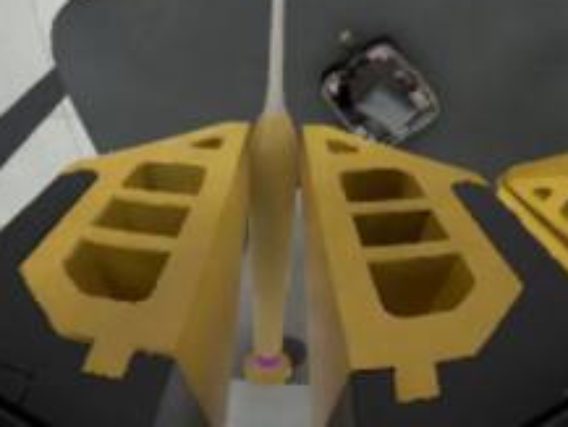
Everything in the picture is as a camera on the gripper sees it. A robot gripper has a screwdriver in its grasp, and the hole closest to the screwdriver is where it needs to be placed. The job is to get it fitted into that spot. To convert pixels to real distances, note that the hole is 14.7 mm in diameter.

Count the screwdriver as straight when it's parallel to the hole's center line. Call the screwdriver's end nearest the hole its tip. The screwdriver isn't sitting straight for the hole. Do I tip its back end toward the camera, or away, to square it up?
Away
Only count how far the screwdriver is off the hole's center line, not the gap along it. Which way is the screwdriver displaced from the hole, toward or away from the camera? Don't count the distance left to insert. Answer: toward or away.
toward
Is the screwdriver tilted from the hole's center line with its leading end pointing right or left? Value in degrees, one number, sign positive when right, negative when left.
-8.6
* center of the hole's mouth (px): (283, 353)
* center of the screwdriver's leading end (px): (267, 370)
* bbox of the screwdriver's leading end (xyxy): [244, 352, 290, 388]
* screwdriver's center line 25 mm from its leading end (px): (268, 332)
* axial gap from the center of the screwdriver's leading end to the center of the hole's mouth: 3 mm
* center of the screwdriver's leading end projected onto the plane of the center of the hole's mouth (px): (269, 375)
